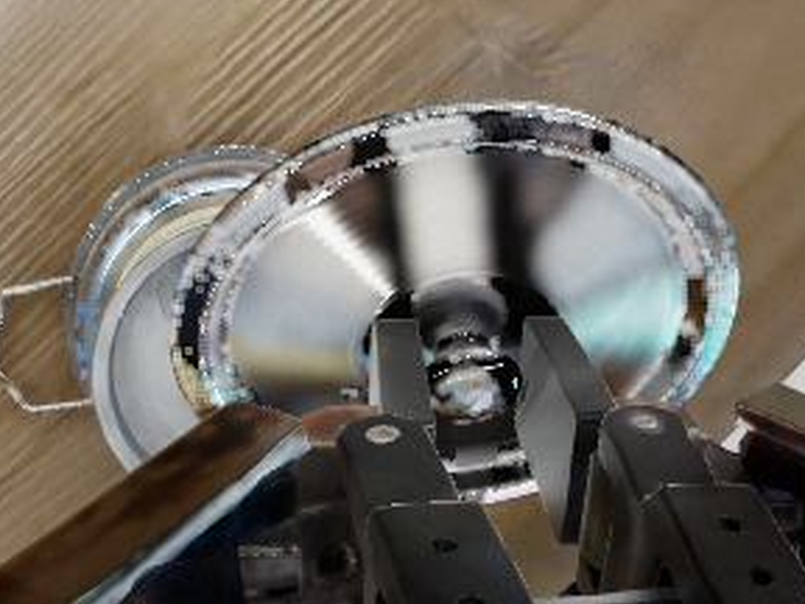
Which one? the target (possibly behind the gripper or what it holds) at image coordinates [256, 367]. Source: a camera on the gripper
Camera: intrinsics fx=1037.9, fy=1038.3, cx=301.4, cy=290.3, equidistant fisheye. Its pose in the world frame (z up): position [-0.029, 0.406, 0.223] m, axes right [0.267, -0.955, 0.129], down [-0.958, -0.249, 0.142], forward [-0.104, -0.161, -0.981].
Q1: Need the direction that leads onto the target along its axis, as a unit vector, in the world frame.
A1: [0.00, 0.00, -1.00]
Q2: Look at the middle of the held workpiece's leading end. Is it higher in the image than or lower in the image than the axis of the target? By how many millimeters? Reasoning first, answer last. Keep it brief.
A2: Leading end at (458, 332), target at (256, 367)
Gap along the axis ≈ 40.9 mm
Pushed straight on, it lands at (404, 297)
Its miss has a component of 67.1 px up in the image
Scale that way ≈ 4.73 px/mm
Offset = 67.1 / 4.73 = 14.2 mm
Answer: Higher, 14.2 mm
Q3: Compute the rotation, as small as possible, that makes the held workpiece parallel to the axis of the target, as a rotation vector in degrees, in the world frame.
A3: [-6, 36, 0]
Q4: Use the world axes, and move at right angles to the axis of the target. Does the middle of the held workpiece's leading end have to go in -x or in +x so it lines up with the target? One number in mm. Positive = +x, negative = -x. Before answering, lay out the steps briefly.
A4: Move right ≈ -31.3 mm, along [0.27, -0.96, 0.00]
Move down in the image ≈ 14.2 mm, along [-0.96, -0.27, 0.00]
x: -31.3 × 0.27 + 14.2 × -0.96 = -22.1 mm
Answer: -22.1
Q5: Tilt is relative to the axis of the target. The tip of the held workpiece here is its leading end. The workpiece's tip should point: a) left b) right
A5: a
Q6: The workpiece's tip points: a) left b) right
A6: b
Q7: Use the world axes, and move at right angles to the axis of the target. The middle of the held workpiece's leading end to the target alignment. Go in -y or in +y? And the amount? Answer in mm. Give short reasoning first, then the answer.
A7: Move right ≈ -31.3 mm, along [0.27, -0.96, 0.00]
Move down in the image ≈ 14.2 mm, along [-0.96, -0.27, 0.00]
y: -31.3 × -0.96 + 14.2 × -0.27 = 26.2 mm
Answer: +y, 26.2 mm
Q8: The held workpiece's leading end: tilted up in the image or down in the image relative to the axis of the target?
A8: Up
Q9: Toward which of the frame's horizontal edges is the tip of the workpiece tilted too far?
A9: Toward the top edge
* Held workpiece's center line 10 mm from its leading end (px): (466, 376)
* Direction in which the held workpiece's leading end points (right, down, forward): [-0.03, -0.70, 0.71]
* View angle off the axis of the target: 13°
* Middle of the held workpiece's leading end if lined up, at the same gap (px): (276, 419)
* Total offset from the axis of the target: 34.4 mm
